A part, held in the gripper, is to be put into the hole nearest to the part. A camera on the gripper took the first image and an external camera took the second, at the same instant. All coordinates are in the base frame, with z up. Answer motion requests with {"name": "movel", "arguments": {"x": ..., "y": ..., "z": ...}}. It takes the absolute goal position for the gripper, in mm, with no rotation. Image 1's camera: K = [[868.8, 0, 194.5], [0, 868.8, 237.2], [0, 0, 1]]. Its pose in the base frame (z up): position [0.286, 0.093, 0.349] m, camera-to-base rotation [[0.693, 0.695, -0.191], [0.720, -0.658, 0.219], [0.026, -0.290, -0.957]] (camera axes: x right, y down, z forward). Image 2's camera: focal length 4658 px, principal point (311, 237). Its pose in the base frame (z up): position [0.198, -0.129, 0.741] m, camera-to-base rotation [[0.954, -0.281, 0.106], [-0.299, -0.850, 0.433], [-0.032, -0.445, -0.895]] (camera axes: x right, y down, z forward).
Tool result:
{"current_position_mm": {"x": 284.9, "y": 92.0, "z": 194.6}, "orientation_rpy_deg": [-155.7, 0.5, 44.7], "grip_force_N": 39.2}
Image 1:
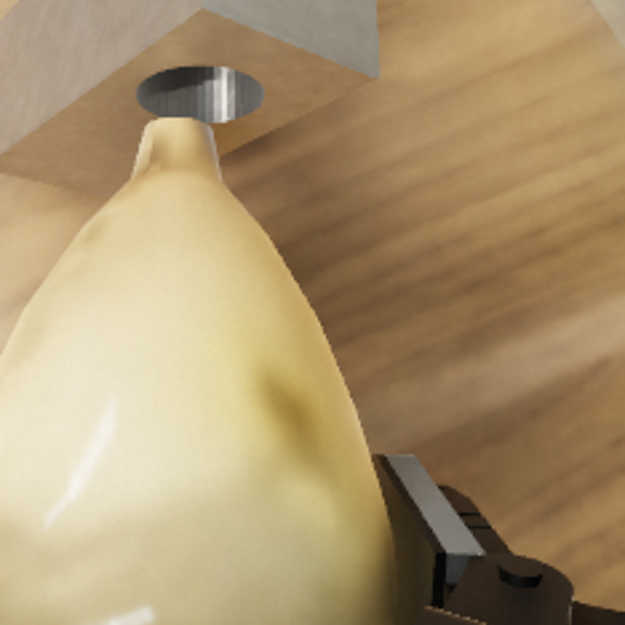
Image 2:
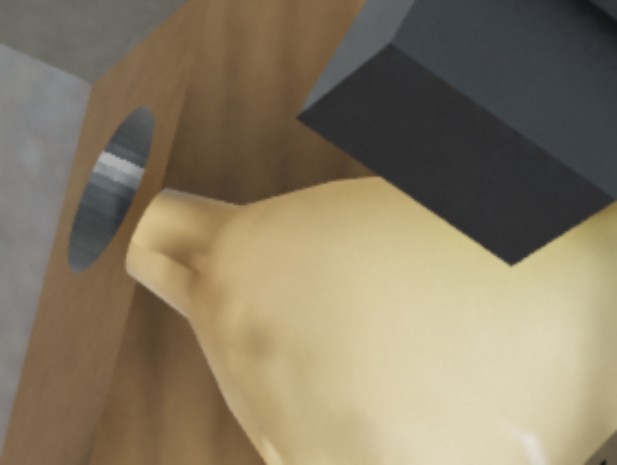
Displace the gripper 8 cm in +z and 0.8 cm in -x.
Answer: {"name": "movel", "arguments": {"x": 276.9, "y": 92.0, "z": 274.6}}
